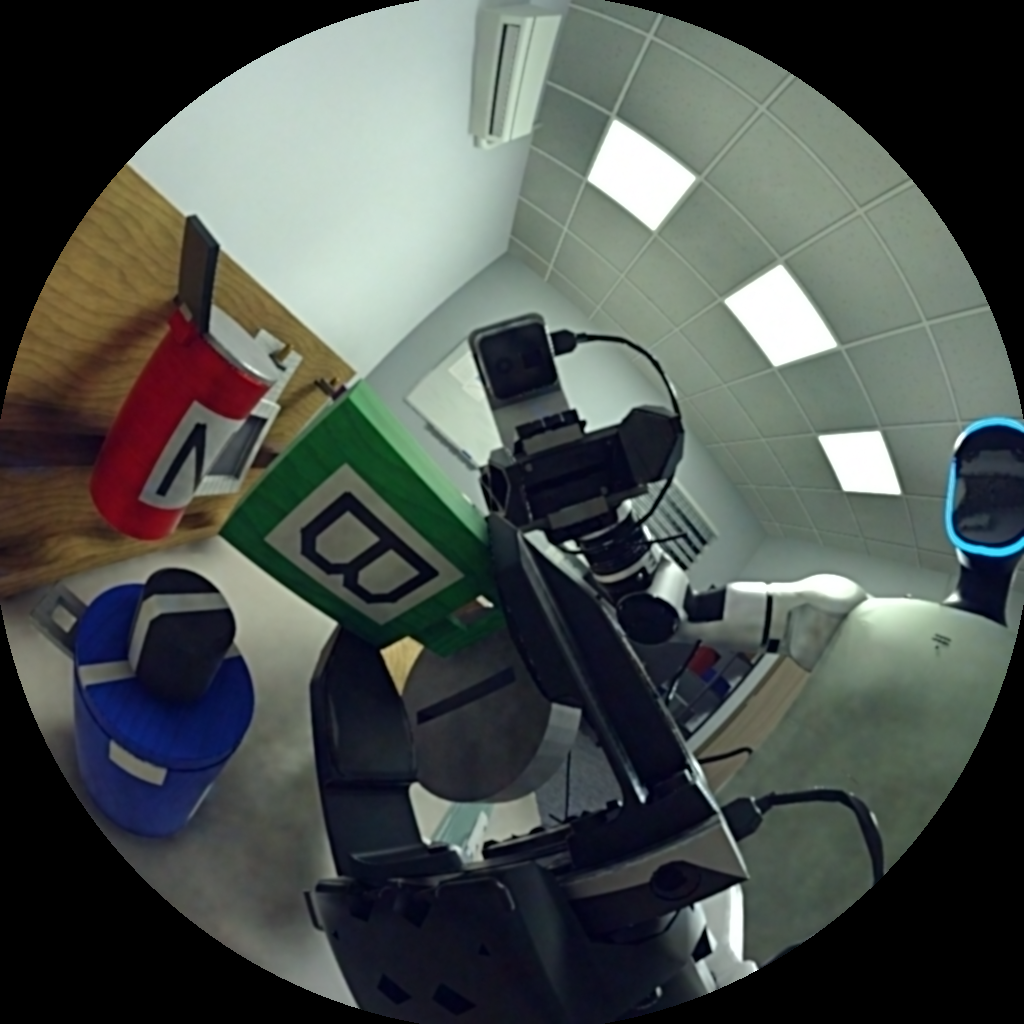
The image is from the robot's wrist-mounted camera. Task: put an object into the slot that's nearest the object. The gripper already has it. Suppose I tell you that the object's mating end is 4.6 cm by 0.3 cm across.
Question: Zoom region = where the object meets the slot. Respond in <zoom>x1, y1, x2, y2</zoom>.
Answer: <zoom>40, 180, 610, 750</zoom>
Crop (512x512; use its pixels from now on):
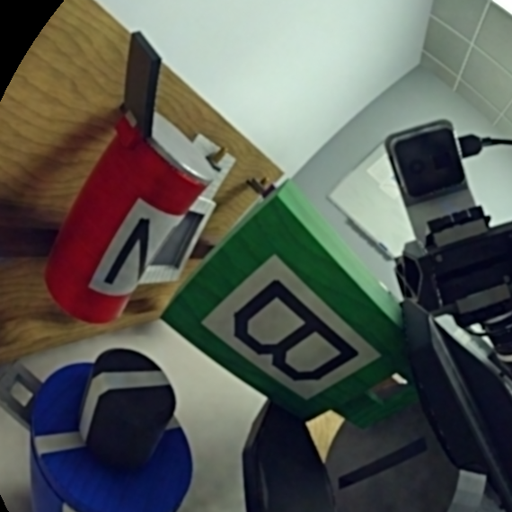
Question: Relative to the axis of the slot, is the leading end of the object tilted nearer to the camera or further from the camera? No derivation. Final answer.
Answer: further
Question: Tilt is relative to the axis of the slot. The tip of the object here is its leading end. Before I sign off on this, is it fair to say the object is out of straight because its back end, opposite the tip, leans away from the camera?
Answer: No
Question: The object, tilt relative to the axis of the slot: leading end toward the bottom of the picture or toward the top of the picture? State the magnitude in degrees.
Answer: 4° down
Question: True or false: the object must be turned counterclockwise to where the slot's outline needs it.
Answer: False
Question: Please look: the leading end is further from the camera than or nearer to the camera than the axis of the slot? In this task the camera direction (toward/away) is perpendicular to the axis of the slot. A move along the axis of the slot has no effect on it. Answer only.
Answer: nearer
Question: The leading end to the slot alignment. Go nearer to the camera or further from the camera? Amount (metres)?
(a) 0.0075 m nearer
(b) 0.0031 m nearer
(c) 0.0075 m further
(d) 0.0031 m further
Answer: c
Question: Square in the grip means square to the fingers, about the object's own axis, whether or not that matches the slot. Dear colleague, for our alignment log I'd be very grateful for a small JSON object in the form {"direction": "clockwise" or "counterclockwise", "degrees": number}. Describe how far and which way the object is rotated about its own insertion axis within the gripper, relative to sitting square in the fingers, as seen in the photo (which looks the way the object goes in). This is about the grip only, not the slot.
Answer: {"direction": "clockwise", "degrees": 2}
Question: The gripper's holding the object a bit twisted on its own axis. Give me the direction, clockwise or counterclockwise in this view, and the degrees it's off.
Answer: Clockwise, 2°
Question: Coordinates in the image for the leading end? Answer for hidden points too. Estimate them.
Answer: [409, 403]
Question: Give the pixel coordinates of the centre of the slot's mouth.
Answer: [377, 466]
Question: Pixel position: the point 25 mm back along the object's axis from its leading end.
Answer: [368, 371]
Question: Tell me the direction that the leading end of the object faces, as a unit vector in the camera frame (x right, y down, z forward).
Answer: [0.51, 0.63, 0.59]
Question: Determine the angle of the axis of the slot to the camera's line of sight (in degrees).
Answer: 47
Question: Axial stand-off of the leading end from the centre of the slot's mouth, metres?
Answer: 0.0056 m
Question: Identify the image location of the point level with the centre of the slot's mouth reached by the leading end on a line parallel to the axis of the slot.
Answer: [418, 408]
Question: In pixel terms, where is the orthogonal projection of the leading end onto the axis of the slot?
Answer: [367, 463]
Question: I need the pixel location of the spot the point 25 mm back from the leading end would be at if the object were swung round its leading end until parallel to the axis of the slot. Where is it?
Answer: [361, 375]
